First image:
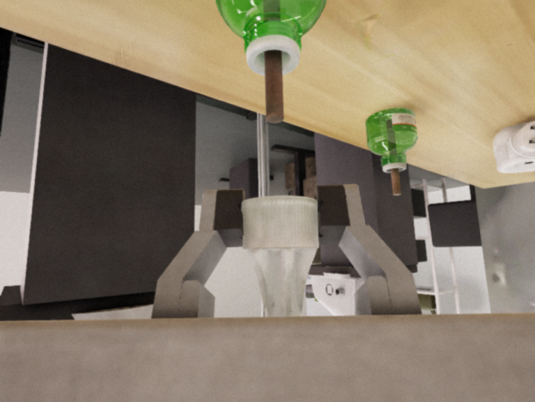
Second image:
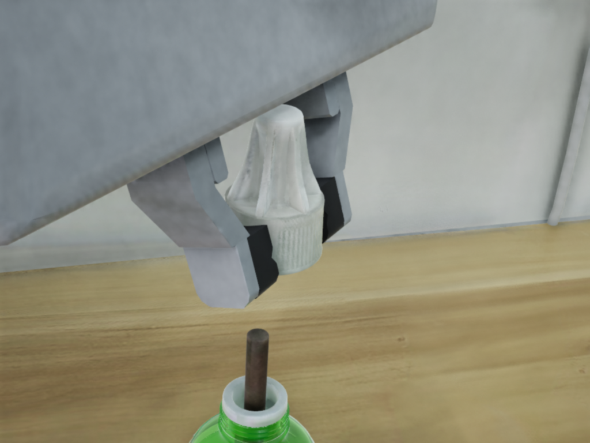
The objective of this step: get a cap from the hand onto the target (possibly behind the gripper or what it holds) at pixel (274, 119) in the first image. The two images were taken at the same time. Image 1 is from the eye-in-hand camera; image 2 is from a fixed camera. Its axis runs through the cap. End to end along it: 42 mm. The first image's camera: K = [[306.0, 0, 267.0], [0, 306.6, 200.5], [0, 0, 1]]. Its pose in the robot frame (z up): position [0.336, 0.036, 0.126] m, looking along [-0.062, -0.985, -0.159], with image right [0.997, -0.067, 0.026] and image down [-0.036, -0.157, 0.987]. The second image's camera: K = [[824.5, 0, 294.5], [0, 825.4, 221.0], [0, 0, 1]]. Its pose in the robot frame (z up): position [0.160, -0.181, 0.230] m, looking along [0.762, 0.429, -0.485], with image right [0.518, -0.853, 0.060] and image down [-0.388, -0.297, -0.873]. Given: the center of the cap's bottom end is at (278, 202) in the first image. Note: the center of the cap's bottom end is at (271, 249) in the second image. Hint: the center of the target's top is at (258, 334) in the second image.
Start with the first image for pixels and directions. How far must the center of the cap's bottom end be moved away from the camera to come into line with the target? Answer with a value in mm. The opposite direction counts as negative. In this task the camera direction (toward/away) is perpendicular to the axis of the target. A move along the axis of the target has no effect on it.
-3.0
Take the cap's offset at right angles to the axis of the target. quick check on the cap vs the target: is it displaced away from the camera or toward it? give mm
away from the camera, 3.0 mm
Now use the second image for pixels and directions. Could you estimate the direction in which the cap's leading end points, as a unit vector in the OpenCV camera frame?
[-0.06, 0.88, 0.48]
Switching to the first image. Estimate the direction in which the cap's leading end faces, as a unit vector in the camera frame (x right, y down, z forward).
[-0.03, -0.99, 0.17]
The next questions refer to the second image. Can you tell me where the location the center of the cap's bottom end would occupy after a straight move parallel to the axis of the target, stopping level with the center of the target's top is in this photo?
(267, 337)
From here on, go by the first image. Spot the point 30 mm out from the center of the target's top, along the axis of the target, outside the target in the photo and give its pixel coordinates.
(277, 197)
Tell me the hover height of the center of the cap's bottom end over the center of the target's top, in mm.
31.2
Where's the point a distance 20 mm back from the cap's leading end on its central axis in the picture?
(280, 256)
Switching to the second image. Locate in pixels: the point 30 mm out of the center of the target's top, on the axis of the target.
(262, 250)
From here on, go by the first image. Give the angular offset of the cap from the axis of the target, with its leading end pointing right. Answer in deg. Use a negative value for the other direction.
0
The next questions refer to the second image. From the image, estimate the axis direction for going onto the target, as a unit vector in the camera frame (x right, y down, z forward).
[-0.06, 0.87, 0.48]
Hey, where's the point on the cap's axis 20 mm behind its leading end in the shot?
(275, 186)
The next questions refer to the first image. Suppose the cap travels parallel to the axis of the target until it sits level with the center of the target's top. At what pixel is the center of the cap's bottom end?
(276, 123)
